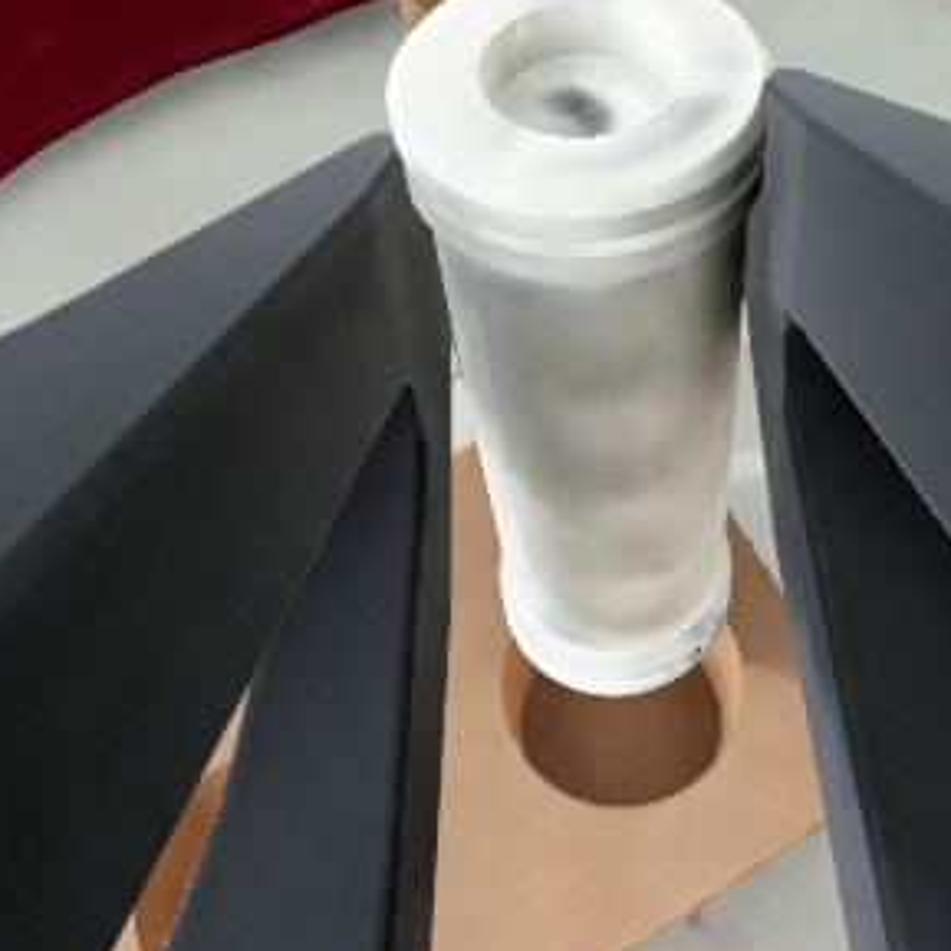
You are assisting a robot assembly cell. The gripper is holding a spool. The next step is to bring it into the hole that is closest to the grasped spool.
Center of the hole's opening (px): [623, 679]
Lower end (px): [618, 591]
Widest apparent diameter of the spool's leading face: 223 px
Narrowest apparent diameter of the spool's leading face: 201 px
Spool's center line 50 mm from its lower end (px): [588, 169]
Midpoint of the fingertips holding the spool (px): [589, 204]
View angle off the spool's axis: 27 degrees
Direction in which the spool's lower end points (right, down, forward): [-0.02, 0.61, 0.79]
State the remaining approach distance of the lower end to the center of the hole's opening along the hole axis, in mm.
Can't tell exactly when looking along the axis: about 5 to 18 mm. A side view would help.
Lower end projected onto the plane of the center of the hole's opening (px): [617, 626]
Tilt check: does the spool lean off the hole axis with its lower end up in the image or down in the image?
Down
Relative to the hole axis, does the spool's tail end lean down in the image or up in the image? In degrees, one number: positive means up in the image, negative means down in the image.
12
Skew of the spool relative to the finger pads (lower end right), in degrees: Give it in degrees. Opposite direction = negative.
0
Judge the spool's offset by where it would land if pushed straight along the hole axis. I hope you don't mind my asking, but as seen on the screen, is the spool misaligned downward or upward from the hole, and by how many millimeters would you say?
Upward, 5.1 mm
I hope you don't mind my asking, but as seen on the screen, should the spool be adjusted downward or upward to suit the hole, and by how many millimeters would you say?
Downward, 5.1 mm
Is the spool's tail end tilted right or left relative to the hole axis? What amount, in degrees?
Left, 2 degrees
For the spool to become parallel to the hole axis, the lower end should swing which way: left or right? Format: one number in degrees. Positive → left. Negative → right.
2
